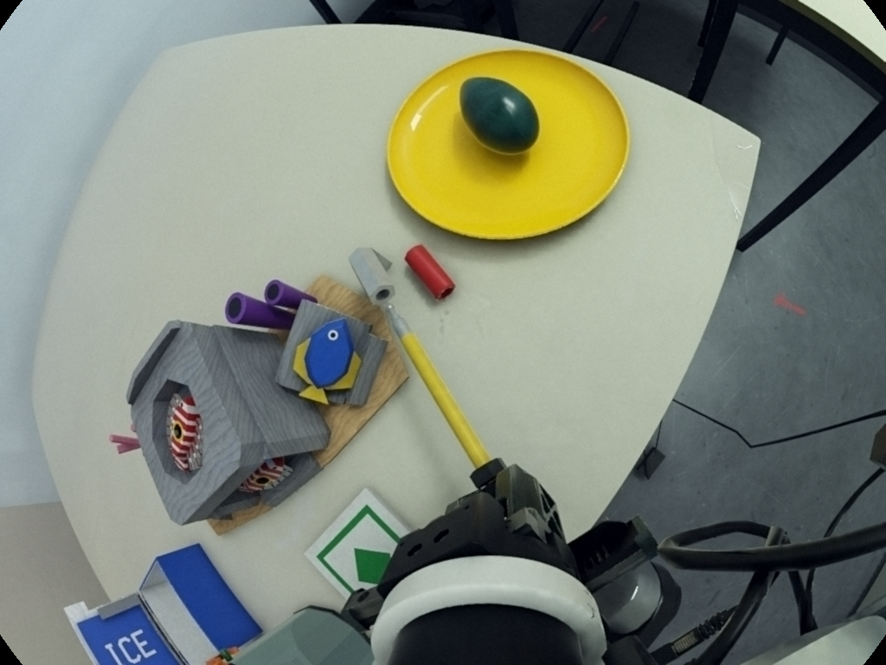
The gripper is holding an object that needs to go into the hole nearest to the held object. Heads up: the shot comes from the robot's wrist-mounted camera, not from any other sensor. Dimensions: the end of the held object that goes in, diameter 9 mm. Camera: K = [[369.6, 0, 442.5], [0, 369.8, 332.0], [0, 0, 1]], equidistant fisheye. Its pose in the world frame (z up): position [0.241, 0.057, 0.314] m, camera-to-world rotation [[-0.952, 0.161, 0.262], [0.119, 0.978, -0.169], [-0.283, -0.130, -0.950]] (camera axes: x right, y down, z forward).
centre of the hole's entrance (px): (382, 294)
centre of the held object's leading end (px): (387, 303)
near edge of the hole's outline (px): (380, 290)
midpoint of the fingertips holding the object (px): (497, 482)
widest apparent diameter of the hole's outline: 16 px
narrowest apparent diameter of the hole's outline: 10 px
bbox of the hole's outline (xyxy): [375, 289, 389, 300]
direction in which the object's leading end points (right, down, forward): [-0.49, -0.74, 0.46]
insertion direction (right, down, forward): [-0.49, -0.74, 0.47]
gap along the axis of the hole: 9 mm
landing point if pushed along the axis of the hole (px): (381, 293)
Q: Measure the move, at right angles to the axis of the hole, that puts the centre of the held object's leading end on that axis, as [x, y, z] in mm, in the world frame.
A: [0.1, 0.5, -2.0]
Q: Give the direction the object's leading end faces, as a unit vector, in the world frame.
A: [0.46, -0.86, -0.20]
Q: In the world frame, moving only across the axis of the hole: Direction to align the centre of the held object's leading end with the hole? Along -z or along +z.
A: -z
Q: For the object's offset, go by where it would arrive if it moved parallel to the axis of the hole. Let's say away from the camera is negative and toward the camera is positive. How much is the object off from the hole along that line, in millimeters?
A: +2 mm
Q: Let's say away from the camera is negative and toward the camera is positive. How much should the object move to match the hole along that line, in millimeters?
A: -2 mm
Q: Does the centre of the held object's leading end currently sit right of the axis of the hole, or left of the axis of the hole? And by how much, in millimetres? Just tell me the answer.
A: 0 mm
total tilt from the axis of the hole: 1°
